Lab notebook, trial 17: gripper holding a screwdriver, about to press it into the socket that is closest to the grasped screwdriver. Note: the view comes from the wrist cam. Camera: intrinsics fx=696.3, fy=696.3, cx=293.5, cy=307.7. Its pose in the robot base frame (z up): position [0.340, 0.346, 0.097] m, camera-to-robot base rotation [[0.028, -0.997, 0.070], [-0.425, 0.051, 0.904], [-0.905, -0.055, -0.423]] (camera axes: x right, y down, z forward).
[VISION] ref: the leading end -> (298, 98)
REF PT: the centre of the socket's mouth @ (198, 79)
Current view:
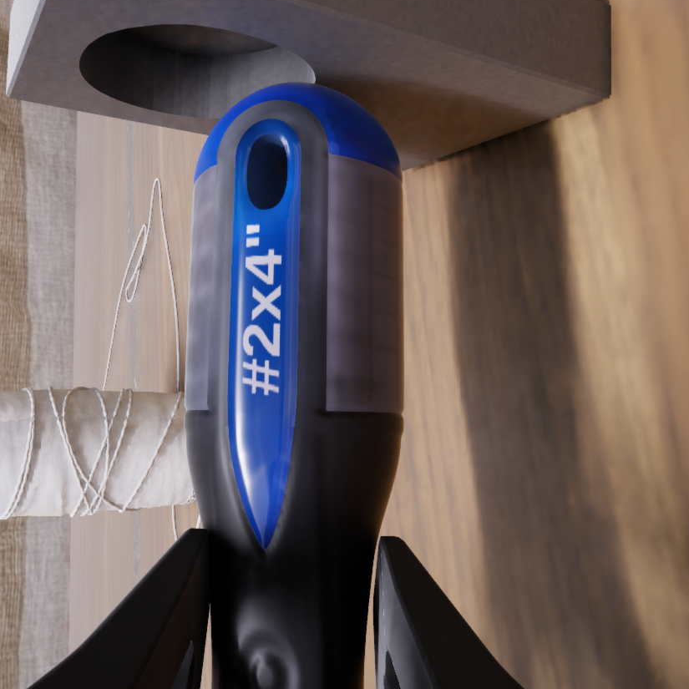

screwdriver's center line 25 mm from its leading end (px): (296, 242)
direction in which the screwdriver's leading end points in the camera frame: [0.02, -0.98, 0.17]
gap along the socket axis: 2.1 mm
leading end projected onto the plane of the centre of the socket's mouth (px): (299, 86)
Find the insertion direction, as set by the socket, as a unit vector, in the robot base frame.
[1.00, 0.00, 0.00]
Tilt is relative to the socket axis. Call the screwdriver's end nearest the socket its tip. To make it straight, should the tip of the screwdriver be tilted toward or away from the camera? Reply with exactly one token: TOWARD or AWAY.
TOWARD
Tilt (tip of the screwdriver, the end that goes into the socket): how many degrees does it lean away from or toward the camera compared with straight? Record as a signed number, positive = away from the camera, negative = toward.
6.0°
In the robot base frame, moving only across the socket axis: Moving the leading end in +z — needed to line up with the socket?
yes
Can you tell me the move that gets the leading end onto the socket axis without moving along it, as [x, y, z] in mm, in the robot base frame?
[0.0, 5.5, 15.9]
